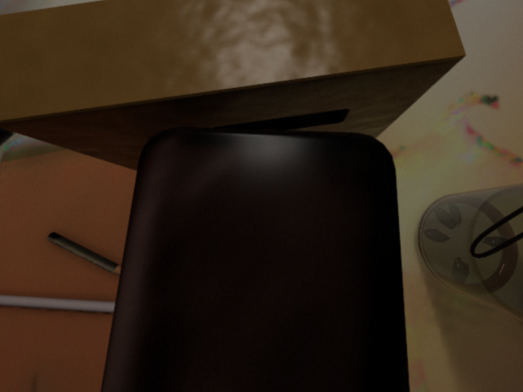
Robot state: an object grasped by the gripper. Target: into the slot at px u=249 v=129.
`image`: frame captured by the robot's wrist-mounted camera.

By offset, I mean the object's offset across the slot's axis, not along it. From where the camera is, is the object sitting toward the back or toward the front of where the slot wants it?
front

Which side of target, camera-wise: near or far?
Near.

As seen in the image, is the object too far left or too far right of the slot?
Too far right

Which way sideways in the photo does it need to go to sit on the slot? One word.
left

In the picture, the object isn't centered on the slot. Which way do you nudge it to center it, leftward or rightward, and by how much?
Leftward, 6 mm

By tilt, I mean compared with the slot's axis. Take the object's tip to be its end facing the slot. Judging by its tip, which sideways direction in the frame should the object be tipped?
Left

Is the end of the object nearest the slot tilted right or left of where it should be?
right
